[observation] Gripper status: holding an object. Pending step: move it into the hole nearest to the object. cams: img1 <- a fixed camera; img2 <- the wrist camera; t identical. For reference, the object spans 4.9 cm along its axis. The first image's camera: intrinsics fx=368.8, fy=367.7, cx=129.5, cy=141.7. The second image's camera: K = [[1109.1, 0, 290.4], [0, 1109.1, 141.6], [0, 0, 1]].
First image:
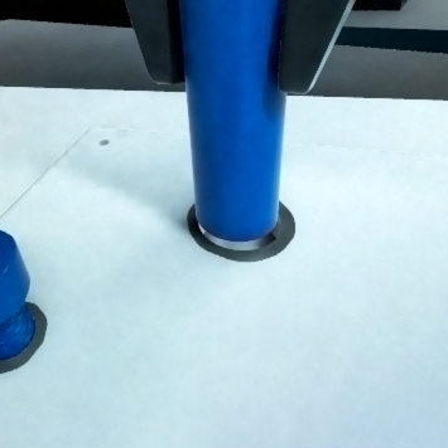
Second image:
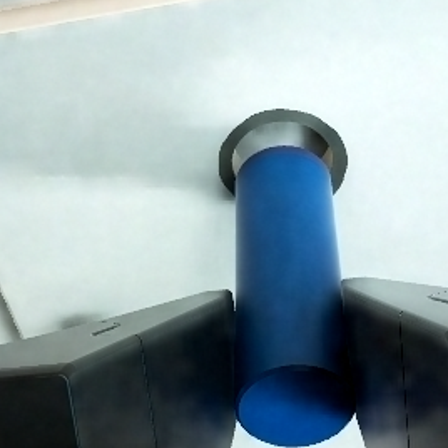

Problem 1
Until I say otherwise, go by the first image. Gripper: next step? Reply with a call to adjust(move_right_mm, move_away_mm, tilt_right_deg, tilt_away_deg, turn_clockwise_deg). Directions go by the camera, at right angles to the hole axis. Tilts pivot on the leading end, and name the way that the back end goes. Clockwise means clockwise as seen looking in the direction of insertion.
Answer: adjust(0.6, 1.7, 0, 0, 0)
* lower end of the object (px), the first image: (235, 214)
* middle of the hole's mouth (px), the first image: (238, 219)
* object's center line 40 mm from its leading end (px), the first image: (233, 15)
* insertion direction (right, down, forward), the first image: [0.16, 0.85, 0.51]
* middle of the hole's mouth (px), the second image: (282, 163)
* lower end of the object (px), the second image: (283, 182)
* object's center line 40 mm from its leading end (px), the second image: (292, 358)
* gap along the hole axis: 3 mm
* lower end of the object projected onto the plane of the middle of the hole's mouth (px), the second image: (282, 171)
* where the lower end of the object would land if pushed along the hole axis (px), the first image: (235, 224)
